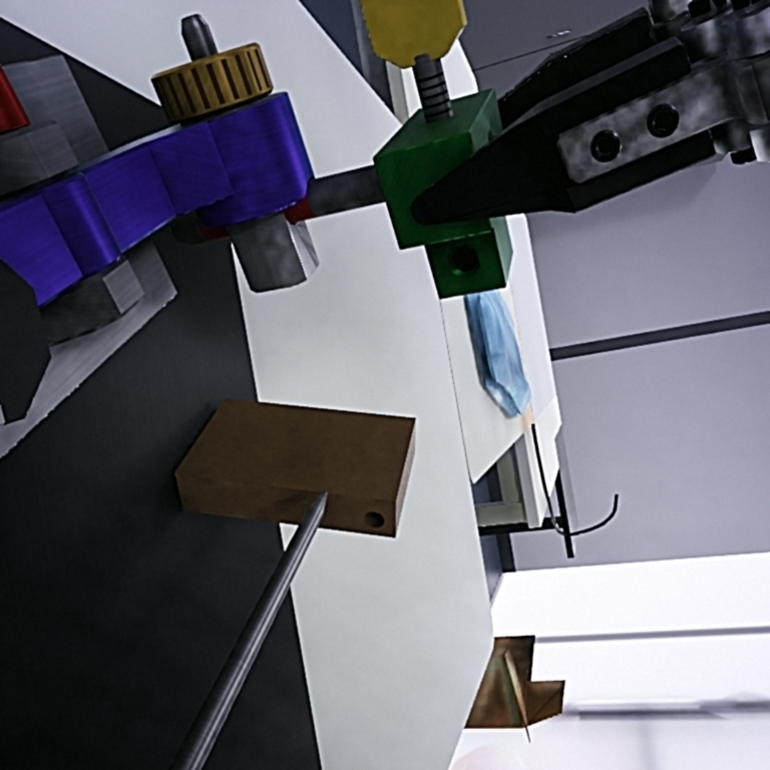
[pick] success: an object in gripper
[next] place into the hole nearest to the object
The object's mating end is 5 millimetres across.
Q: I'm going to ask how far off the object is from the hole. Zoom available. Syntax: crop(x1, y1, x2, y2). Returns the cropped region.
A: crop(190, 340, 430, 580)
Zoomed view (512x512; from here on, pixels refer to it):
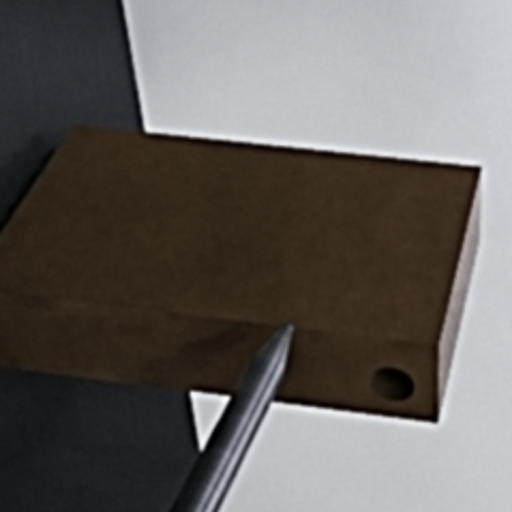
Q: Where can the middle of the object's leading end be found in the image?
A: (288, 326)
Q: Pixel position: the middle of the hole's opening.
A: (391, 384)
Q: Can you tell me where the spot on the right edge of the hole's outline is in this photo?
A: (413, 391)
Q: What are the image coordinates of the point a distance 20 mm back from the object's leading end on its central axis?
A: (246, 409)
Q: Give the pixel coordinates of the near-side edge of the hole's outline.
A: (397, 368)
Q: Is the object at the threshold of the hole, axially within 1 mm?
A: No
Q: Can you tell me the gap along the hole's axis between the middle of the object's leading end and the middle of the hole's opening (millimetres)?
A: 7.8
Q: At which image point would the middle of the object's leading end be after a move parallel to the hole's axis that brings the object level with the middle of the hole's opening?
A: (302, 290)
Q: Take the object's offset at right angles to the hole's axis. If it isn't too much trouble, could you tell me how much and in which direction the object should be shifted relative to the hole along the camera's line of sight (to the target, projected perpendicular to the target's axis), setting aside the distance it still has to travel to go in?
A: 12.3 mm away from the camera
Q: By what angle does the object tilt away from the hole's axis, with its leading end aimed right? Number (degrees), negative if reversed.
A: 3.1
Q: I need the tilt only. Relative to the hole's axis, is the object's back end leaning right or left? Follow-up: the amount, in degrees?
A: 3.1° left
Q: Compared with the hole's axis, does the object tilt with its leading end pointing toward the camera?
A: No
